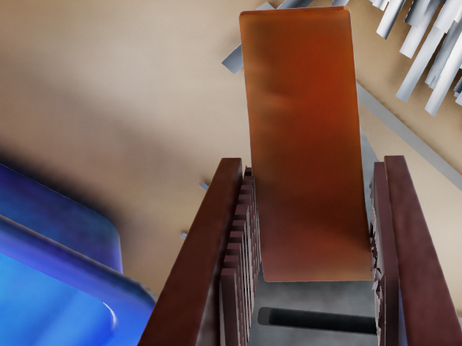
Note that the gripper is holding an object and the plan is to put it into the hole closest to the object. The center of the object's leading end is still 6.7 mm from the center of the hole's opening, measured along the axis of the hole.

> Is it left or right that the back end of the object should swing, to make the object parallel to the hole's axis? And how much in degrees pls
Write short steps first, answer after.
Leading end at (319, 278)
50 mm back along its center line: (300, 83)
If it were straight, that would be at (338, 86)
The difference has a component of 37.5 px left
At about 5.79 px/mm, that's 37.5 / 5.79 = 6.5 mm
Its back end leans asin(6.5 / 50) = 7° that way, so its leading end points right
So: 7 degrees right
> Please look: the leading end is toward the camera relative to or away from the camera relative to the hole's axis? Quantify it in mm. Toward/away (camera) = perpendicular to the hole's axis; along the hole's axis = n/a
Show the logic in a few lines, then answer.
Leading end at (319, 278), hole at (327, 321)
Gap along the axis ≈ 6.7 mm
Pushed straight in, it lands at (317, 299)
Its miss has a component of 21.1 px away from the camera
Scale that way ≈ 3.8 px/mm
Offset = 21.1 / 3.8 = 5.6 mm
So: 5.6 mm away
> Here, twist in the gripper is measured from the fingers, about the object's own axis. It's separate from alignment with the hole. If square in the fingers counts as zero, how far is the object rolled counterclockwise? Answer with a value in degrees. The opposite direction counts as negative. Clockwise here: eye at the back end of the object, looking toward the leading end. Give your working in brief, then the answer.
Across its leading end, its midline runs from (264, 279) to (375, 277)
Square in the fingers, that would run from (264, 280) to (375, 276)
So it's rolled about 1° clockwise
So: -1
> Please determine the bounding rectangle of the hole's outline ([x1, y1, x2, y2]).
[267, 308, 386, 335]
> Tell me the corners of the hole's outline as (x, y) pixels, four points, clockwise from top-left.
(269, 308), (386, 319), (386, 335), (267, 324)
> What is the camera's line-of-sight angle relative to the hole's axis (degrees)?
38
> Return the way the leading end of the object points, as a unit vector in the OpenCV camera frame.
[0.07, 0.79, 0.62]
